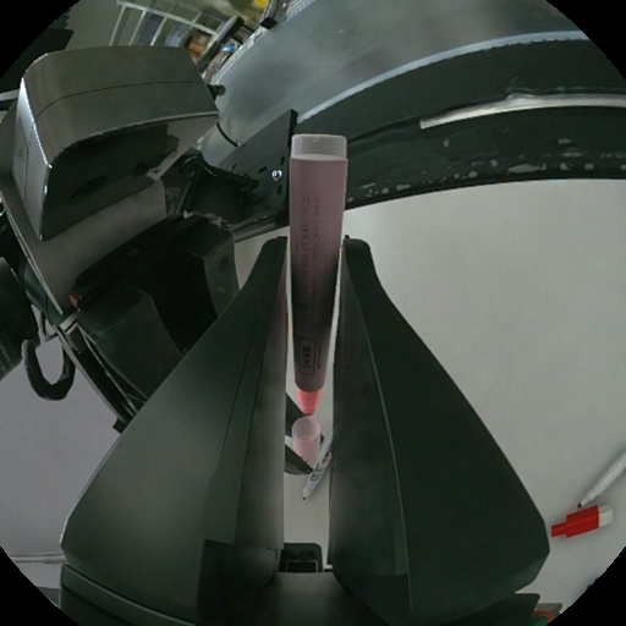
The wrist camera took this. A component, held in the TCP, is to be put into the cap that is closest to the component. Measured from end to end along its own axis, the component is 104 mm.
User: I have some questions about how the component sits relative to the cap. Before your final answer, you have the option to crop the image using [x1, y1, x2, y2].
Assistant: [250, 340, 380, 470]
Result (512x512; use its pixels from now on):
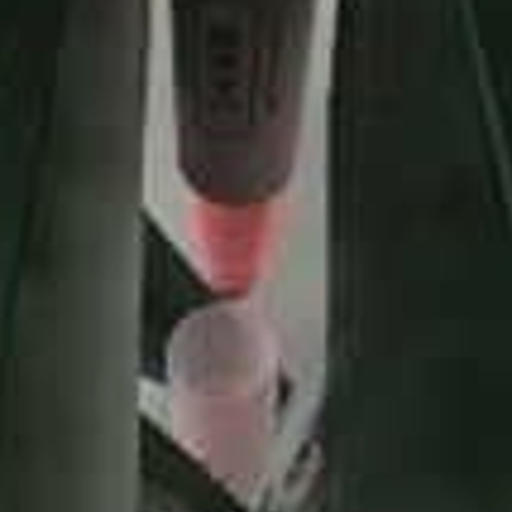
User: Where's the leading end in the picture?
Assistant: (230, 297)
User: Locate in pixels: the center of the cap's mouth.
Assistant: (223, 354)
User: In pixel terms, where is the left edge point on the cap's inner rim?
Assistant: (175, 352)
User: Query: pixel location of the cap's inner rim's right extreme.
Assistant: (272, 354)
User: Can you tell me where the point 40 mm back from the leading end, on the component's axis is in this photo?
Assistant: (239, 63)
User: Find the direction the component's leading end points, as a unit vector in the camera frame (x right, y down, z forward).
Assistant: [-0.03, 0.77, 0.64]
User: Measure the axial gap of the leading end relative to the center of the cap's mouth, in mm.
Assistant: 3.2 mm
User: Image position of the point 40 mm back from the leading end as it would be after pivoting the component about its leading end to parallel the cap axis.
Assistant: (235, 72)
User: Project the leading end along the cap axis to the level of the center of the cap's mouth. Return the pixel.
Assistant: (230, 310)
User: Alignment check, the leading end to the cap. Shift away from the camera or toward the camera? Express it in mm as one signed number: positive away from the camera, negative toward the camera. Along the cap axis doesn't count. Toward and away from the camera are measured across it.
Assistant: -5.6
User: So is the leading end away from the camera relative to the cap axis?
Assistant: yes
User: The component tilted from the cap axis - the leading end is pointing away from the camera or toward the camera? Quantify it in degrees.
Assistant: toward, 1°
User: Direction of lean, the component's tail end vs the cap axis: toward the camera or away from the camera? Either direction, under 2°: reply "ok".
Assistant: ok
